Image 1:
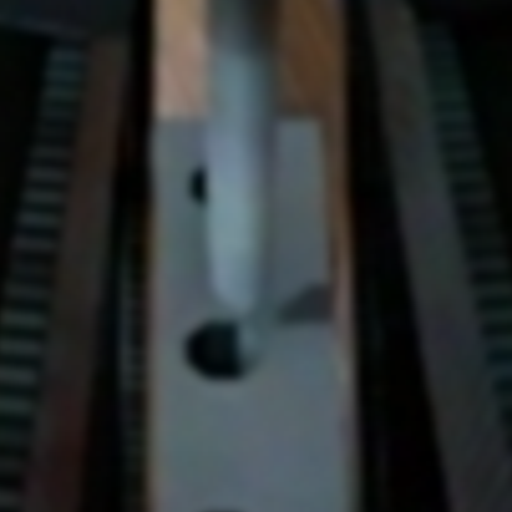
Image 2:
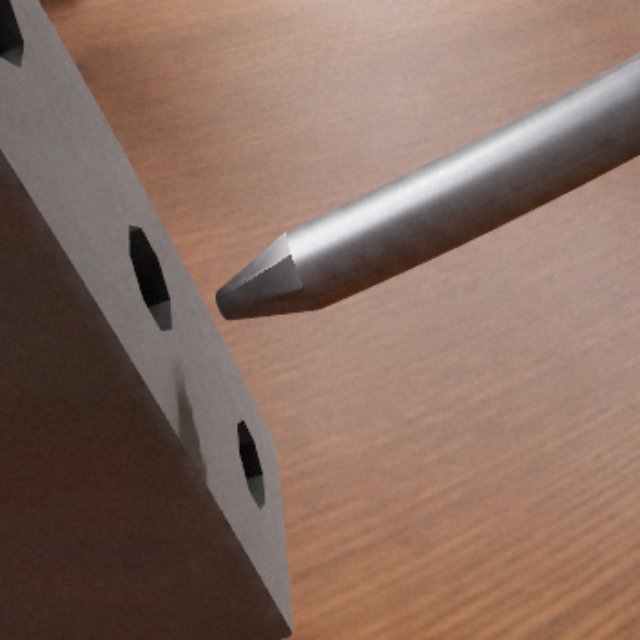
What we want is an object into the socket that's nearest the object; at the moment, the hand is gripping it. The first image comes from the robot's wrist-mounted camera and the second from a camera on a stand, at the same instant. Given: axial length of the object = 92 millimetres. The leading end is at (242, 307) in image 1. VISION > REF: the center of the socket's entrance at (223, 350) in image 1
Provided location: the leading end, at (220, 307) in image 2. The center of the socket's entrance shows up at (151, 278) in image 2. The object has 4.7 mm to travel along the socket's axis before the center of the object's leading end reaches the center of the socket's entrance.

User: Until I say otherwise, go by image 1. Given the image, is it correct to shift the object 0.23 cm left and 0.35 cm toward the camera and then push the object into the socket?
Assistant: Not yet. Swing the object's back end 6° away from the camera, pivoting on its leading end. Then make that move, and guide it straight in.
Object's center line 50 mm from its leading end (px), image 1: (242, 44)
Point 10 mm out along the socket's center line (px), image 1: (221, 305)
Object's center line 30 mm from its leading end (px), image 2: (560, 146)
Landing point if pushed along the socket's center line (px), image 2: (167, 324)
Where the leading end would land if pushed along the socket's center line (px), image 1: (242, 328)
